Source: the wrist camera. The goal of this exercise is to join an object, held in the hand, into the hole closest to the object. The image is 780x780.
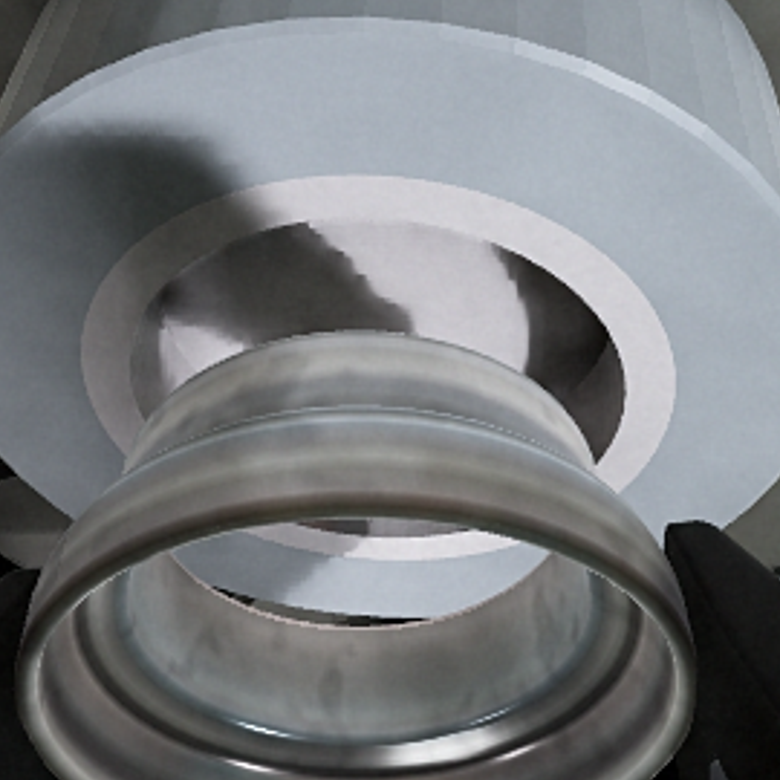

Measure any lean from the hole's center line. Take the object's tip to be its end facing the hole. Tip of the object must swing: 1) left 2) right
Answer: 2

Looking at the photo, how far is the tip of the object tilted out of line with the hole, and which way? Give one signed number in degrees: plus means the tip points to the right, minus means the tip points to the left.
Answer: -3.9°

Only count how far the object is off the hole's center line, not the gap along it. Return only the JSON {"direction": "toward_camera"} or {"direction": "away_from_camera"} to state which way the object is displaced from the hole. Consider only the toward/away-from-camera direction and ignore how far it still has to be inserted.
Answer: {"direction": "toward_camera"}

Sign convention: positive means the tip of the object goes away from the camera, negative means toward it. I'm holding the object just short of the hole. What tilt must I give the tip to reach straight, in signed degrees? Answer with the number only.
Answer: -5.7

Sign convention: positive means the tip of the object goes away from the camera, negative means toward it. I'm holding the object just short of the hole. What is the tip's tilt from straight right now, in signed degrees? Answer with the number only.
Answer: 5.7

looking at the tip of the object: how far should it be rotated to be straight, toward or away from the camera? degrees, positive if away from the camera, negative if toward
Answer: -5.7°
